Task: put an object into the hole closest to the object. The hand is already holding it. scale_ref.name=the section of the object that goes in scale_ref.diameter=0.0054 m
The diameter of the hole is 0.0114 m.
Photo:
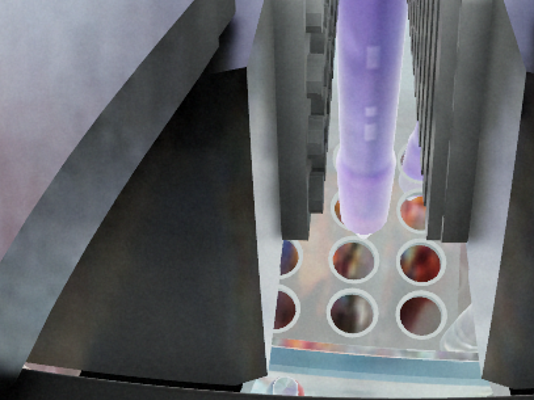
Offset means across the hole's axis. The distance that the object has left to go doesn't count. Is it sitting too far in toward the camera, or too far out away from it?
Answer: Too far in toward the camera
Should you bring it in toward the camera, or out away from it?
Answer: Out away from it
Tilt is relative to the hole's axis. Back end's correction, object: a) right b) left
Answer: a
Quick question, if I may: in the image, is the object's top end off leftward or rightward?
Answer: It is off 4° leftward.
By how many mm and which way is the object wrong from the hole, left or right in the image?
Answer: 0.8 mm right
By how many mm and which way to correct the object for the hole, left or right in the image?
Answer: 0.8 mm left
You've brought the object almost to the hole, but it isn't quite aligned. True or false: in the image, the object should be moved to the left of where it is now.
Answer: True
